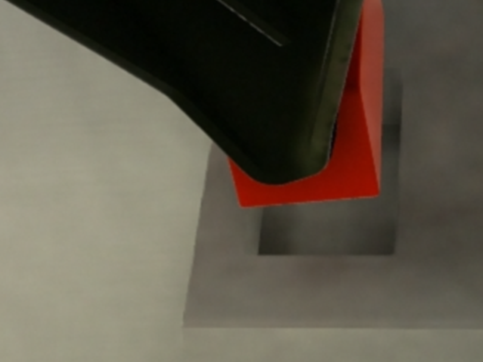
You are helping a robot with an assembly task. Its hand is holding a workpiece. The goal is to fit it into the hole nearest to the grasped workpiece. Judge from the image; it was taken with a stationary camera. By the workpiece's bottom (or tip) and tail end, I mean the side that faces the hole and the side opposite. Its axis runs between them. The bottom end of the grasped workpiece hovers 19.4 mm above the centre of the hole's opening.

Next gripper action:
Tilt the workpiece's tail end 5° right, pivoting on its bottom. Move the workpiece 1.4 mm right and 8.2 mm away from the camera. Then guide it straight in.
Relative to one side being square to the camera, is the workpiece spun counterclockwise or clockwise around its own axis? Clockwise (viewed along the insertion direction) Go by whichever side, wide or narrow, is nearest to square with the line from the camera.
clockwise
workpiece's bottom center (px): (315, 110)
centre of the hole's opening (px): (327, 157)
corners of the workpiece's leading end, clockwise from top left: (257, 31), (384, 18), (380, 198), (239, 210)
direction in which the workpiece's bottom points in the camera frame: [0.19, 0.73, 0.65]
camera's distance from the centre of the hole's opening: 37.7 cm
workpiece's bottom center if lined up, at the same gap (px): (320, 80)
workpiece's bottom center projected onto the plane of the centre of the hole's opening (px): (322, 186)
